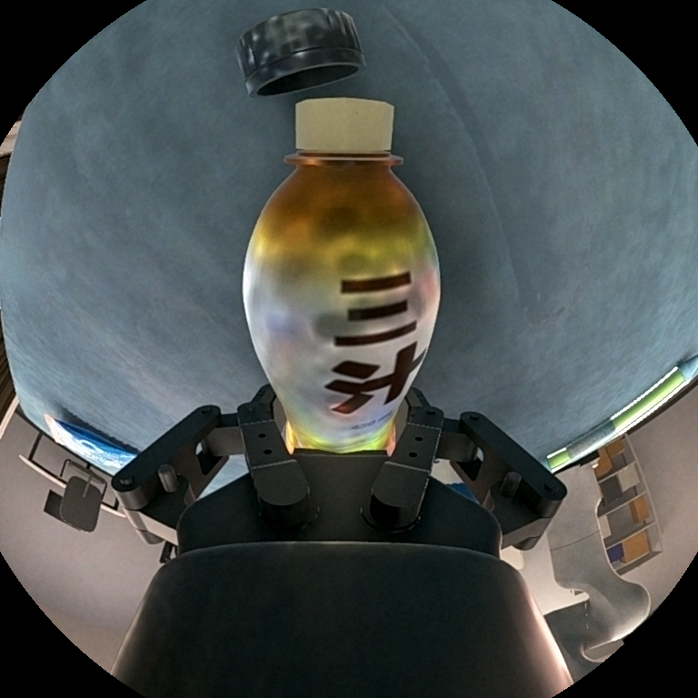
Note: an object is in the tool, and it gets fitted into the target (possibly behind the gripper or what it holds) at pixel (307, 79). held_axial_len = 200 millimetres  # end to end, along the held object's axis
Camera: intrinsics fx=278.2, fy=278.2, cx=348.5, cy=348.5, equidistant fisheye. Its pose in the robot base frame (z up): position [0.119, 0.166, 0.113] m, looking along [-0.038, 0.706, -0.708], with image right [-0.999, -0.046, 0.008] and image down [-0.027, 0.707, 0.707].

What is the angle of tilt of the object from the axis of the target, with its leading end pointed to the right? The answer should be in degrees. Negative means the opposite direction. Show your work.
Leading end at [345, 102]
50 mm back along its center line: [341, 263]
If it were straight, that would be at [378, 260]
The difference has a component of 36.3 px to the left
At about 3.1 px/mm, that's 36.3 / 3.1 = 11.7 mm
Its rear end leans asin(11.7 / 50) = 14° that way, so its leading end points to the right
Answer: 14

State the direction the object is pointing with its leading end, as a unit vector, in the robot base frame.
[0.02, -1.00, -0.01]

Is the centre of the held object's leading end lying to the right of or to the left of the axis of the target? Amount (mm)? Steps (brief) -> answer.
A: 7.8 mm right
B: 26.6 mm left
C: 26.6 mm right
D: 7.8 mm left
Leading end at [345, 102], target at [307, 79]
Gap along the axis ≈ 9.1 mm
Pushed straight in, it lands at [337, 73]
Its miss has a component of 30.8 px to the right
Scale that way ≈ 3.95 px/mm
Offset = 30.8 / 3.95 = 7.8 mm
Answer: A

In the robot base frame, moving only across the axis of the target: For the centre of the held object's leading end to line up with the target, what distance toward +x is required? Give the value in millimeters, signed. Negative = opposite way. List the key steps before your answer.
Move to the right ≈ -7.8 mm, along [-0.97, -0.25, -0.03]
Move further from the camera ≈ 0.2 mm, along [0.03, 0.01, -1.00]
x: -7.8 × -0.97 + 0.2 × 0.03 = 7.6 mm
Answer: 7.6

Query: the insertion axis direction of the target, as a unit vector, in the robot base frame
[0.25, -0.97, 0.00]

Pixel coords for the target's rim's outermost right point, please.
[359, 69]
